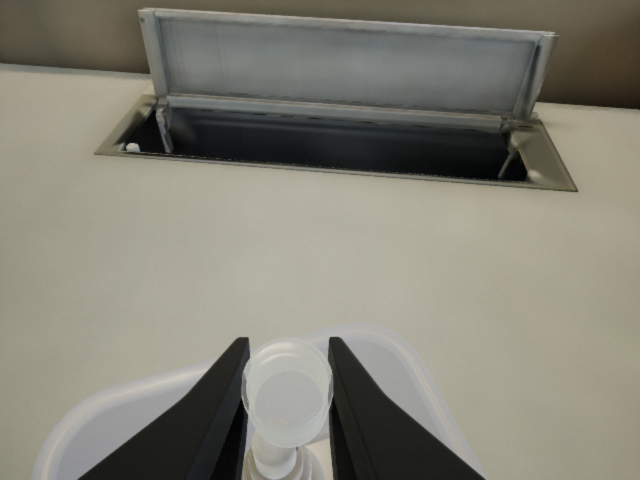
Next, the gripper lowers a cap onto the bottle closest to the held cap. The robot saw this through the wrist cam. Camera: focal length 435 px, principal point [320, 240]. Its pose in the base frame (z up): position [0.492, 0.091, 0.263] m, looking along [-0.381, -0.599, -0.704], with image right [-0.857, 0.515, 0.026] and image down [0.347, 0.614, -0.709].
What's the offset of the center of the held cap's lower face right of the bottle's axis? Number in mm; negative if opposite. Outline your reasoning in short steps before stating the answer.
Lower end at [289, 405], bottle at [273, 440]
Gap along the axis ≈ 18.8 mm
Pushed straight on, it lands at [290, 432]
Its miss has a component of 17.6 px right
Scale that way ≈ 3.29 px/mm
Offset = 17.6 / 3.29 = 5.3 mm
Answer: 5.3
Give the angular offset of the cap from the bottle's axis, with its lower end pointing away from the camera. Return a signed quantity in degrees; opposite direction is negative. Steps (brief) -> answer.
Lower end at [289, 405]
20 mm back along its center line: [288, 388]
If it were straight, that would be at [287, 369]
The difference has a component of 17.4 px closer to the camera
At about 3.82 px/mm, that's 17.4 / 3.82 = 4.6 mm
Its rear end leans asin(4.6 / 20) = 13° that way, so its lower end points farther from the camera
Answer: 13
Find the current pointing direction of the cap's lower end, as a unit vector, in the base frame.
[-0.10, -0.21, -0.97]
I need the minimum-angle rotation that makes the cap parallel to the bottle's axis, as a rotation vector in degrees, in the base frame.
[12, -6, 0]
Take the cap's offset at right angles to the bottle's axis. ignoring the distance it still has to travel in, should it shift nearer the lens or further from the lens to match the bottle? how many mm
nearer the lens, 1.7 mm
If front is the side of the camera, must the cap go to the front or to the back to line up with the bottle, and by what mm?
To the front, 1.7 mm.
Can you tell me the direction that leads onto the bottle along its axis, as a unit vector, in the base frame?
[0.00, 0.00, -1.00]
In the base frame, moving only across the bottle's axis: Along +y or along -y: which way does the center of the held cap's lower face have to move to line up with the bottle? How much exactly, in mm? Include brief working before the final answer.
Move right ≈ -5.3 mm, along [-0.93, 0.38, 0.00]
Move farther from the camera ≈ -1.7 mm, along [-0.38, -0.93, 0.00]
y: -5.3 × 0.38 + -1.7 × -0.93 = -0.4 mm
Answer: -y, 0.4 mm
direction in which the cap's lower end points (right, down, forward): [-0.05, 0.53, 0.85]
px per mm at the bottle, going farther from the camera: 3.4
